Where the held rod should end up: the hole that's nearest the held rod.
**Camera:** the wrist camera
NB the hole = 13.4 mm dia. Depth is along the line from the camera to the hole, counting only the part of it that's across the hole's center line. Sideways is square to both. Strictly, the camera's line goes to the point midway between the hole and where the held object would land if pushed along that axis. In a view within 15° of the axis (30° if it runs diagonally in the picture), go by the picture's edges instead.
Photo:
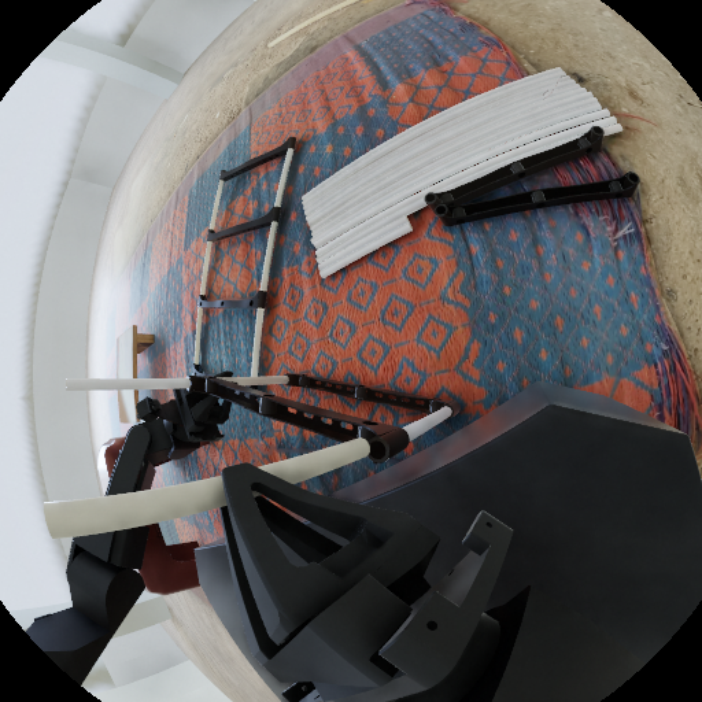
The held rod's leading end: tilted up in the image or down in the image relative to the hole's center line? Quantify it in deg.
2° down
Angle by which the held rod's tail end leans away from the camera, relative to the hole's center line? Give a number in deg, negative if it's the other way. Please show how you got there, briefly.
Leading end at (361, 447)
50 mm back along its center line: (305, 467)
If it were straight, that would be at (311, 468)
The difference has a component of 5.0 px away from the camera
At about 1.29 px/mm, that's 5.0 / 1.29 = 3.9 mm
Its tail end leans asin(3.9 / 50) = 4° that way, so its leading end points toward the camera
Answer: 4
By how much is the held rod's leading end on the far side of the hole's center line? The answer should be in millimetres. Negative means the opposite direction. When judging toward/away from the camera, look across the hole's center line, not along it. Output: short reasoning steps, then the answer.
Leading end at (361, 447), hole at (377, 450)
Gap along the axis ≈ 14.0 mm
Pushed straight in, it lands at (372, 442)
Its miss has a component of 1.4 px away from the camera
Scale that way ≈ 1.21 px/mm
Offset = 1.4 / 1.21 = 1.2 mm
Answer: 1.2
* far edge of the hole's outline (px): (369, 453)
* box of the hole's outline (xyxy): [368, 440, 385, 459]
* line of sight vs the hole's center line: 33°
